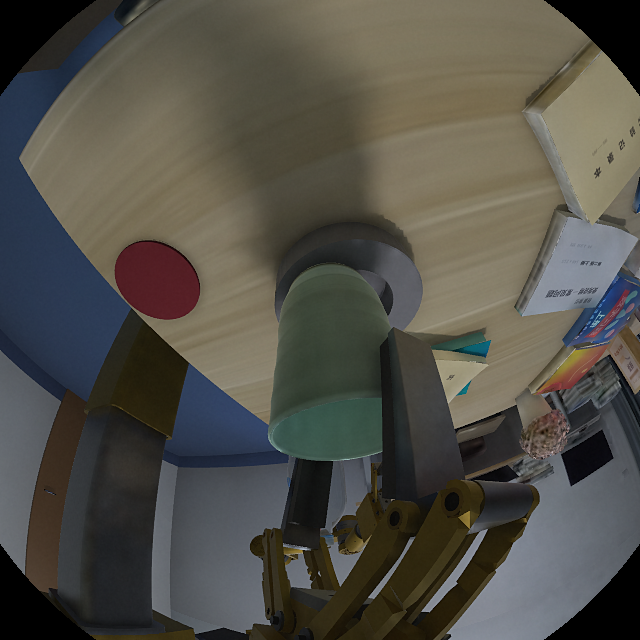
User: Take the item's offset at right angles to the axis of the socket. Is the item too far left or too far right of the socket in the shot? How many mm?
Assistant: Left, 16.1 mm
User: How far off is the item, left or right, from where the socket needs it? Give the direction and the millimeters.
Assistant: 16.1 mm left
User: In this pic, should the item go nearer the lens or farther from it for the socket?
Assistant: Farther
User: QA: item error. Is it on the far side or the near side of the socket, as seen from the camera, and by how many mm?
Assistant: Near side, 20.5 mm
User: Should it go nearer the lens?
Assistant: No
